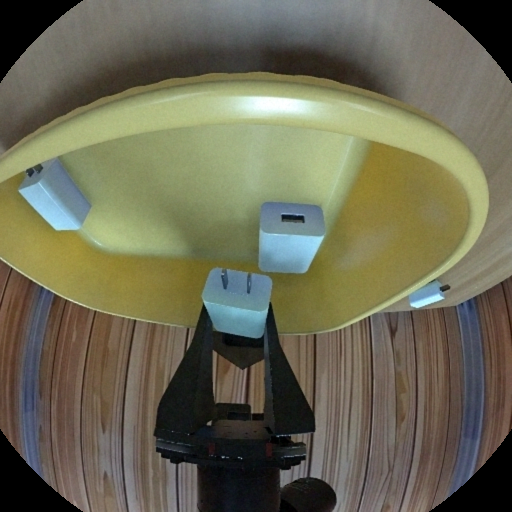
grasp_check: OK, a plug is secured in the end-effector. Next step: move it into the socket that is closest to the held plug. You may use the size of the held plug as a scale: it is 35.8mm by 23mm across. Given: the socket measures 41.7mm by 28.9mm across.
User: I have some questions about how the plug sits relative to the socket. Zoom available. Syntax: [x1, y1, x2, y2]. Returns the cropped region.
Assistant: [180, 240, 310, 370]
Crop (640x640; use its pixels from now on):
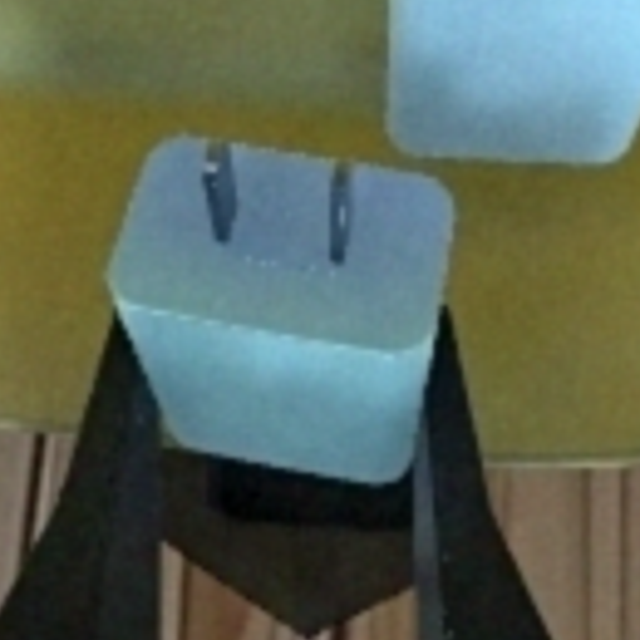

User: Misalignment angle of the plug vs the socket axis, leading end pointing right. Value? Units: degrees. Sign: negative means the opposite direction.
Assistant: -1

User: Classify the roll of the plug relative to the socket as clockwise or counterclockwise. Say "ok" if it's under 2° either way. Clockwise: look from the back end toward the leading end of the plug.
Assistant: clockwise

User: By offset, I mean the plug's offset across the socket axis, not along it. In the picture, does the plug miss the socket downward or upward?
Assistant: It misses upward in the picture.

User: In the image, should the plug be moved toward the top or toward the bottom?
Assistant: Bottom

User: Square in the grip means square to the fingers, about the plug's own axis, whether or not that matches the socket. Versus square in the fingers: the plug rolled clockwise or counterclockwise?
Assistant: clockwise

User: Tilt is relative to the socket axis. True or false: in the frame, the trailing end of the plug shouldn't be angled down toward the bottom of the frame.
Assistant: False

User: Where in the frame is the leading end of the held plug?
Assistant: (297, 396)

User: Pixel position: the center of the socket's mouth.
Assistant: (318, 451)

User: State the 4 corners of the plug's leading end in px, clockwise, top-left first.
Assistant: (200, 306), (429, 347), (405, 490), (161, 443)

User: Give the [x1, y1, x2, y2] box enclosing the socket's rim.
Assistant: [202, 370, 432, 532]

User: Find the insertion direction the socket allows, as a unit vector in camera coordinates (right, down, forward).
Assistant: [0.00, 0.47, 0.88]

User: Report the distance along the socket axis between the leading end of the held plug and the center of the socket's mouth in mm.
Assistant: Unclear from nearly end-on: roughly 27 to 48 mm. A side view would help.

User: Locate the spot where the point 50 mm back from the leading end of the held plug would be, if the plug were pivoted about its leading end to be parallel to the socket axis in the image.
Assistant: (266, 306)

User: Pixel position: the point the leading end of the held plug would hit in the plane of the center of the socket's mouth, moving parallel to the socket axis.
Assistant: (313, 439)
